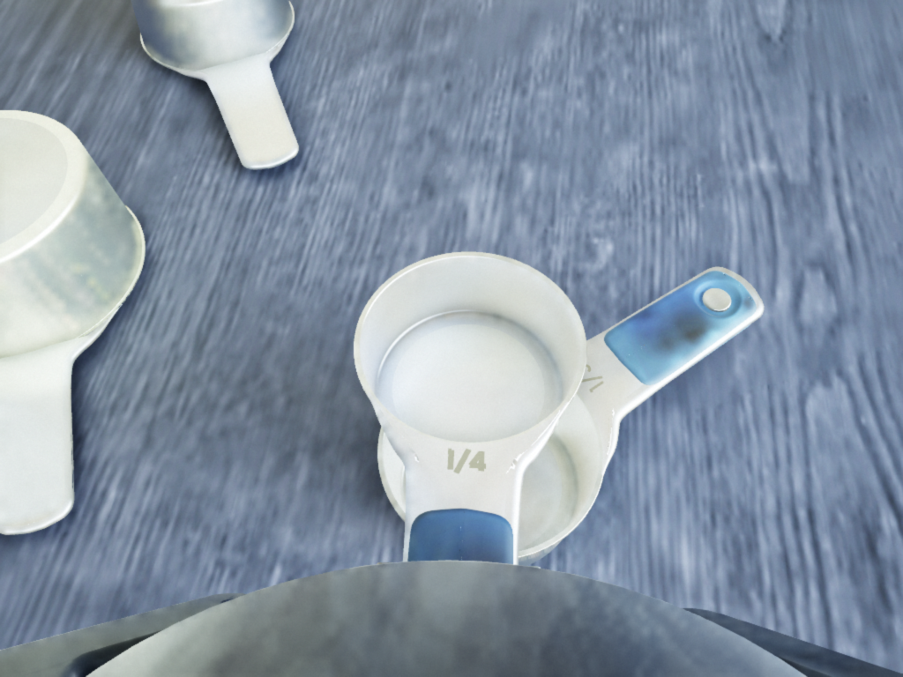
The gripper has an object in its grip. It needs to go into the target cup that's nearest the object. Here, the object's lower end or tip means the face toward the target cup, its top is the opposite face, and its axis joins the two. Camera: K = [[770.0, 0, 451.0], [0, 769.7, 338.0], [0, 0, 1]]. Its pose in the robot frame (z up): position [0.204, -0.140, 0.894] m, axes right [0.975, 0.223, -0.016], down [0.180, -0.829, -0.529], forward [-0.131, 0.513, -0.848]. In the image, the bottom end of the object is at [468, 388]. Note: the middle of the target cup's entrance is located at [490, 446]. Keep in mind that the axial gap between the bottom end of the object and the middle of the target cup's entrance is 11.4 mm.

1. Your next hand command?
Move the object 7.1 mm right and 12.7 mm toward the camera. Then slide it straight in.
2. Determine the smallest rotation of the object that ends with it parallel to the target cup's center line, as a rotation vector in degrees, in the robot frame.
[1, -1, 0]
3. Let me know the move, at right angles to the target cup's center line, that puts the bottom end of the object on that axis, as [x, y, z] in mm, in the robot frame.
[9.2, -11.2, 0.0]
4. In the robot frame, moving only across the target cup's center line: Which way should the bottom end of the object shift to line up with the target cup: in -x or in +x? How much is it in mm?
+x, 9.2 mm
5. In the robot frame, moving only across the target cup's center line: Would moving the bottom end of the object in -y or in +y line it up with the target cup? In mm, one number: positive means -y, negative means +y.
11.2
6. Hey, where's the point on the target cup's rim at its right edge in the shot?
[600, 450]
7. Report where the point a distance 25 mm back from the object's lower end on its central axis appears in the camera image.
[470, 341]
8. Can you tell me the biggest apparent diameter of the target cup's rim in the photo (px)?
216 px
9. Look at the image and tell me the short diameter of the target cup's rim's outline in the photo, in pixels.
199 px
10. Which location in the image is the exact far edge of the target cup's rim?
[493, 353]
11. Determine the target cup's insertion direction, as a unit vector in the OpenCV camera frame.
[0.02, 0.53, 0.85]
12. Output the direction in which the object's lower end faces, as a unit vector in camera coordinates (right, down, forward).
[0.00, 0.55, 0.84]
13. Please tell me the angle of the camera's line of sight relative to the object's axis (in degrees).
29°
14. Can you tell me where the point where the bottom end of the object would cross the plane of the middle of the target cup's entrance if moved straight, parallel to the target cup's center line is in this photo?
[468, 406]
